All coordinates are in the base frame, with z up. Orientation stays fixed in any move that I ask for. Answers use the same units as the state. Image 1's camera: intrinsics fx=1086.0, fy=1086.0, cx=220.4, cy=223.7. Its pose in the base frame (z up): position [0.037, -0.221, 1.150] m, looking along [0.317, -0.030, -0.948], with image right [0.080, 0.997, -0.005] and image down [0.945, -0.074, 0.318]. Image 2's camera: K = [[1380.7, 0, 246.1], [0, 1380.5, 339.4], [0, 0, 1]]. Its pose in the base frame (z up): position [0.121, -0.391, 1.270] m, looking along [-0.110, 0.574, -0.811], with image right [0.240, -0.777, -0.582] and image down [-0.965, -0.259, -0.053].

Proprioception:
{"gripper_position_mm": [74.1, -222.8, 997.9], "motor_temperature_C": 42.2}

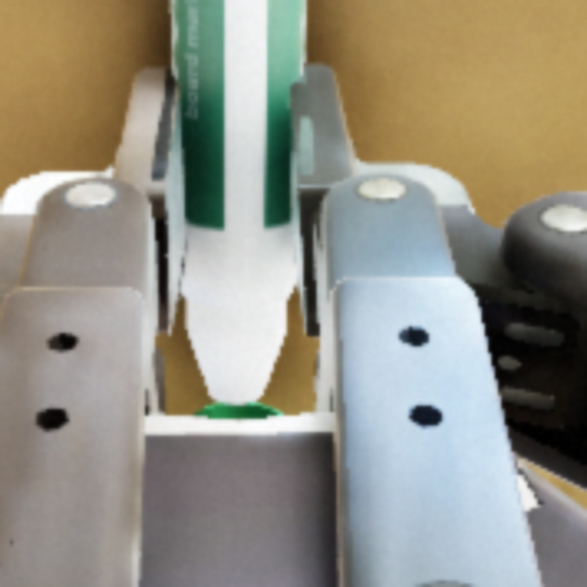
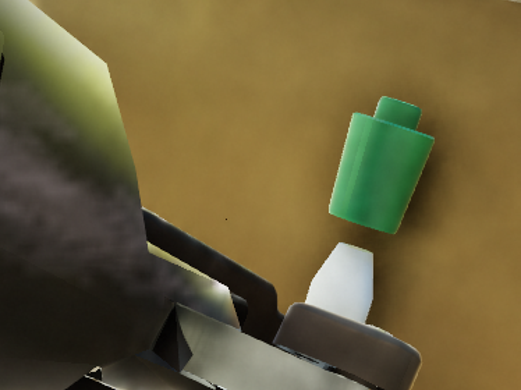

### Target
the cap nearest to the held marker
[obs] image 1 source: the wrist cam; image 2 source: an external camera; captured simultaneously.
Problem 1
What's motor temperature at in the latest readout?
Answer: 42.2 C
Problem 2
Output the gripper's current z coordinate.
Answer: 997.9
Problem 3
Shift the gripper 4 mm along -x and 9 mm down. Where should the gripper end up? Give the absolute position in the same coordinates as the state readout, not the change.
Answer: [70.1, -222.8, 988.9]
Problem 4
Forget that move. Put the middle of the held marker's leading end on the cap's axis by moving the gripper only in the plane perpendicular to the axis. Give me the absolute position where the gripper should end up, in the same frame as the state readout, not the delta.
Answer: [74.1, -222.3, 998.2]
